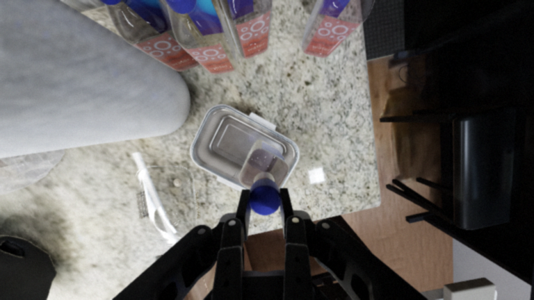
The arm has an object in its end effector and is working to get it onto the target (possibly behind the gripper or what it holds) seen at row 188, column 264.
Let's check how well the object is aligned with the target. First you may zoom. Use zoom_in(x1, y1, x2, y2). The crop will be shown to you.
zoom_in(200, 140, 300, 240)
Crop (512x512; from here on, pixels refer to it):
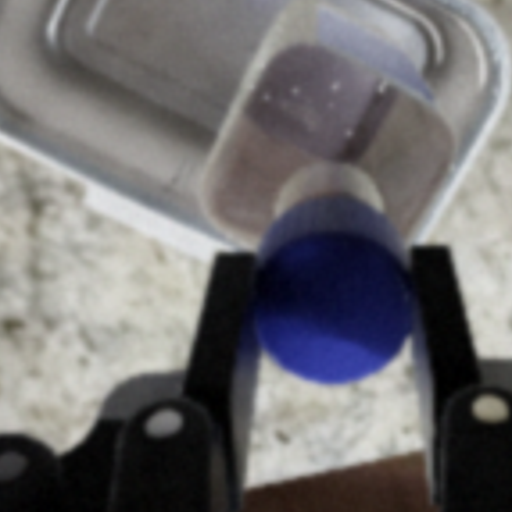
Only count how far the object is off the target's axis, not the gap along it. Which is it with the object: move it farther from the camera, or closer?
Move it farther from the camera, 2.1 mm.
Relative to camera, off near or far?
Near
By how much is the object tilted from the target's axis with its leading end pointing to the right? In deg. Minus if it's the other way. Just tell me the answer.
1
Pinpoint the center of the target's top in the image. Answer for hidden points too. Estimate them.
(330, 246)
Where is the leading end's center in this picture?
(332, 270)
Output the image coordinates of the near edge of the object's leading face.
(330, 196)
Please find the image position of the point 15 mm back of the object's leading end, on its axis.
(332, 307)
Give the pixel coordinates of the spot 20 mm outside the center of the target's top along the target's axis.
(332, 289)
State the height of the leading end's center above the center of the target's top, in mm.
15.9 mm
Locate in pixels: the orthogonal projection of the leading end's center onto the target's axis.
(331, 280)
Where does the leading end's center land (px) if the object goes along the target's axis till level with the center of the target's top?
(331, 237)
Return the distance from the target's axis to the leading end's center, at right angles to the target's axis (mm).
2.1 mm
